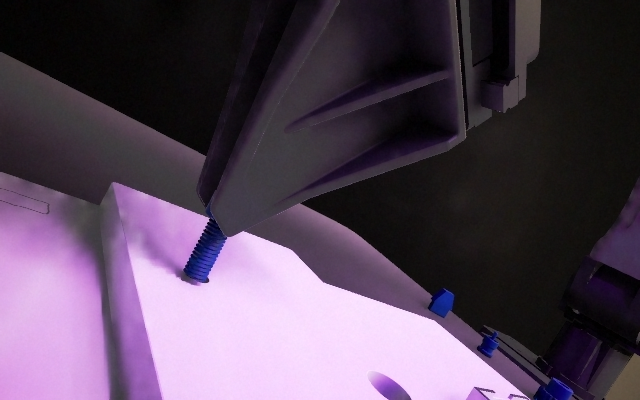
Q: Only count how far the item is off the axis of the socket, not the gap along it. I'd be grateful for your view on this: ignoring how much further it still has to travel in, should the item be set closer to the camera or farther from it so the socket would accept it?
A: farther
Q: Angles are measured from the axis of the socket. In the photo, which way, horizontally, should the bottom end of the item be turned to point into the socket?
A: Left
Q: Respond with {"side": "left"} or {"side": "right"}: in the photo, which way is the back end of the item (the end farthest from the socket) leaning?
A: {"side": "left"}
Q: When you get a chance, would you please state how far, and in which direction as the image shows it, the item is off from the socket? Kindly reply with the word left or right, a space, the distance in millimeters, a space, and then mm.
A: left 0.7 mm
